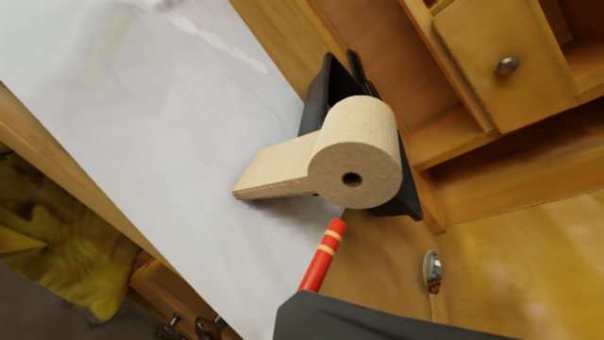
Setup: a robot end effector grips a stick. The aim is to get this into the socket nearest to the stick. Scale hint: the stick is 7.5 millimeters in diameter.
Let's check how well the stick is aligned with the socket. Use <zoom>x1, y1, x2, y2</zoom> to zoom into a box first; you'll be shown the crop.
<zoom>250, 150, 400, 300</zoom>
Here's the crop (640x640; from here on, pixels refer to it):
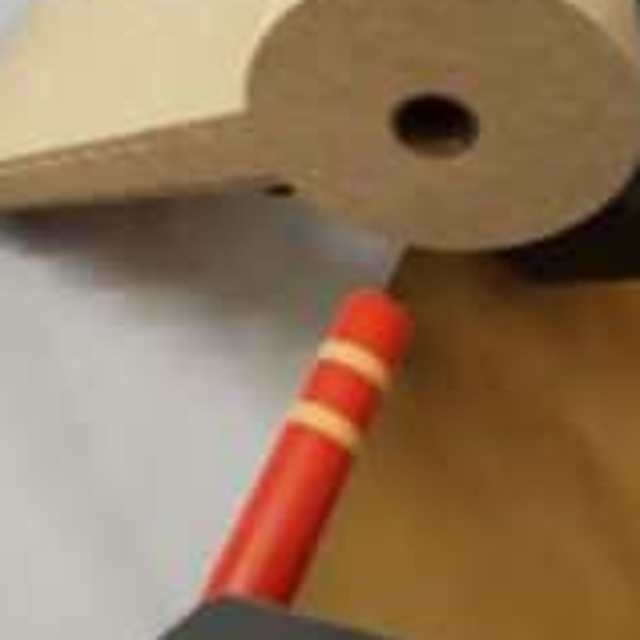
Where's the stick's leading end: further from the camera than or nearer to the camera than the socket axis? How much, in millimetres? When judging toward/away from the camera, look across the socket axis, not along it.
further, 4.7 mm
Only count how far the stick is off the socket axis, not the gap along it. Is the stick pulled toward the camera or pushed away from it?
pushed
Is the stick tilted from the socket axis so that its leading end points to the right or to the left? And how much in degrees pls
right, 14.3°
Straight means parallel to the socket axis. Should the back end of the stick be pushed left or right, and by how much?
Right, 14.3°
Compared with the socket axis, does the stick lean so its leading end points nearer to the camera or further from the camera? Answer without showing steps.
nearer
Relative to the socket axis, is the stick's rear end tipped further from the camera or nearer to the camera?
further
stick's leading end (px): (383, 306)
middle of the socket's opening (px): (433, 126)
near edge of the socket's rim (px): (437, 98)
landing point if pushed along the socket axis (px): (407, 150)
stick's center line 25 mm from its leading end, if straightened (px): (344, 553)
